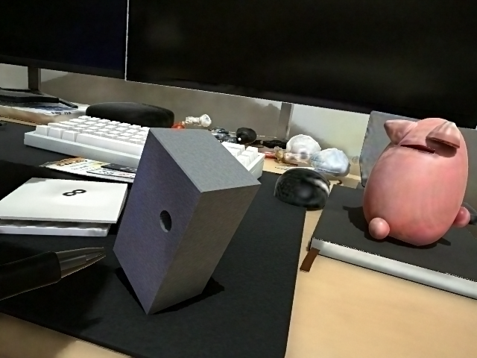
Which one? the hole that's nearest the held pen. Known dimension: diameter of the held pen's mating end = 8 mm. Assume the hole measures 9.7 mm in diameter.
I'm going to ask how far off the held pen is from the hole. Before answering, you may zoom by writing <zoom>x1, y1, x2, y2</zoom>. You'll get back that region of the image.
<zoom>10, 110, 250, 350</zoom>
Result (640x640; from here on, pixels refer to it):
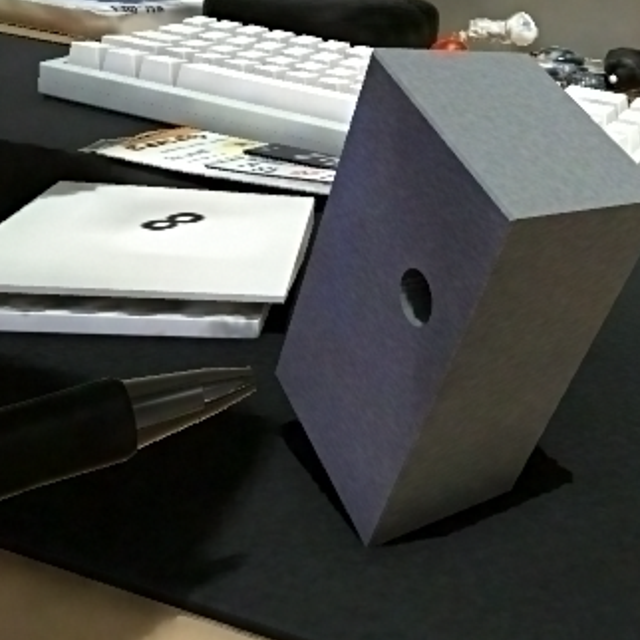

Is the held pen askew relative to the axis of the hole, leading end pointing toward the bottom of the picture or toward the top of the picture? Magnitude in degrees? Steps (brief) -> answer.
Leading end at (251, 379)
30 mm back along its center line: (10, 449)
If it were straight, that would be at (10, 436)
The difference has a component of 13.2 px toward the bottom of the picture
At about 8.12 px/mm, that's 13.2 / 8.12 = 1.6 mm
Its rear end leans asin(1.6 / 30) = 3° that way, so its leading end points toward the top of the picture
So: 3° up

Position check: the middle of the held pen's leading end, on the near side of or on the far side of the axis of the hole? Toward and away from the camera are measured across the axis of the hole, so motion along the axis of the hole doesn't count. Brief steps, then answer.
Leading end at (251, 379), hole at (415, 297)
Gap along the axis ≈ 25.2 mm
Pushed straight in, it lands at (401, 344)
Its miss has a component of 22.7 px to the far side
Scale that way ≈ 3.12 px/mm
Offset = 22.7 / 3.12 = 7.3 mm
So: Far side
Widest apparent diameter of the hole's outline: 60 px
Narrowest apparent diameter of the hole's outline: 31 px
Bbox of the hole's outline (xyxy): [399, 267, 432, 326]
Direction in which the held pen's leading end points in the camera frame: [0.73, -0.14, 0.67]
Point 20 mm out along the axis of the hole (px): (298, 320)
